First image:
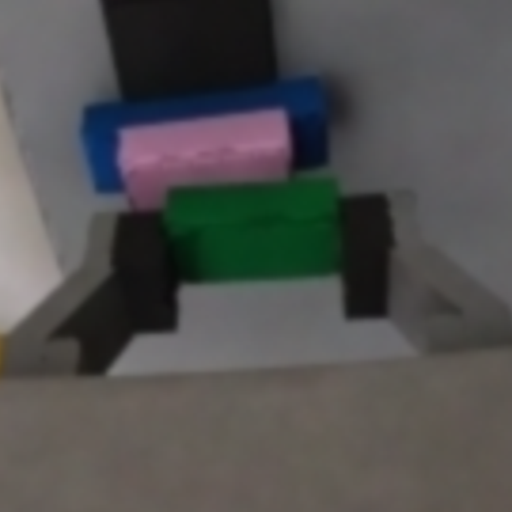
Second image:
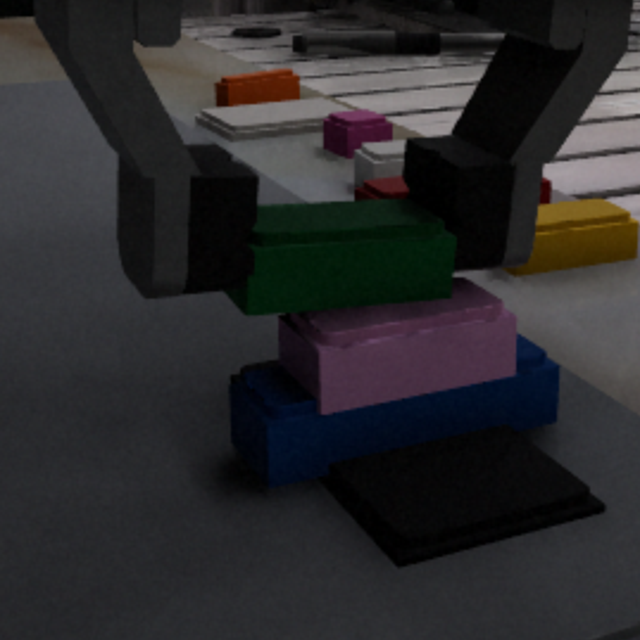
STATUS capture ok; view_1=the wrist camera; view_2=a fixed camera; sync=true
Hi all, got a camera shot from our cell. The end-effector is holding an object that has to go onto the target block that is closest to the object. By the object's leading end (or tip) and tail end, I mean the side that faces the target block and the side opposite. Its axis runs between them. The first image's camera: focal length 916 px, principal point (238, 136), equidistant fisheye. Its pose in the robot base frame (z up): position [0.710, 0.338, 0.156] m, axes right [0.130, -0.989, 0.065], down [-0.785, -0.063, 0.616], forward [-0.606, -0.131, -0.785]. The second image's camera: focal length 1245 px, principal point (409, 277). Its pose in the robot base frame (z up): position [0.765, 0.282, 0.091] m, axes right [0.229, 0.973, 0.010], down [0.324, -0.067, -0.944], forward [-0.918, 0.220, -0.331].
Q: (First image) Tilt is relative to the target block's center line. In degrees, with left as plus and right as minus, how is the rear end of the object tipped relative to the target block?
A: +4°
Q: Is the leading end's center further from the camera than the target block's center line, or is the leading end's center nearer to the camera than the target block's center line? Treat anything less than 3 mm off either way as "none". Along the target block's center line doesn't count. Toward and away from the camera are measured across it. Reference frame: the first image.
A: Further
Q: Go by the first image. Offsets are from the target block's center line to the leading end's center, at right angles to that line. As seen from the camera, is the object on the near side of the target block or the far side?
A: far
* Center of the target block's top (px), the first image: (209, 189)
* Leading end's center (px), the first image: (254, 213)
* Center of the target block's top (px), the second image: (397, 303)
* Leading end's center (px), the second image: (332, 288)
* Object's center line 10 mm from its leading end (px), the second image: (336, 224)
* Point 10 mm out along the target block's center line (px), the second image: (398, 238)
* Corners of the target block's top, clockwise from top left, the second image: (286, 303), (463, 274), (509, 303), (323, 335)
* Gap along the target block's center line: 0.0014 m
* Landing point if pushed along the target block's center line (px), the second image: (332, 297)
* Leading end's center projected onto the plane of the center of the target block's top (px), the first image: (254, 208)
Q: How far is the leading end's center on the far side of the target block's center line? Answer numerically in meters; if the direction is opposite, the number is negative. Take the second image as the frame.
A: 0.0025
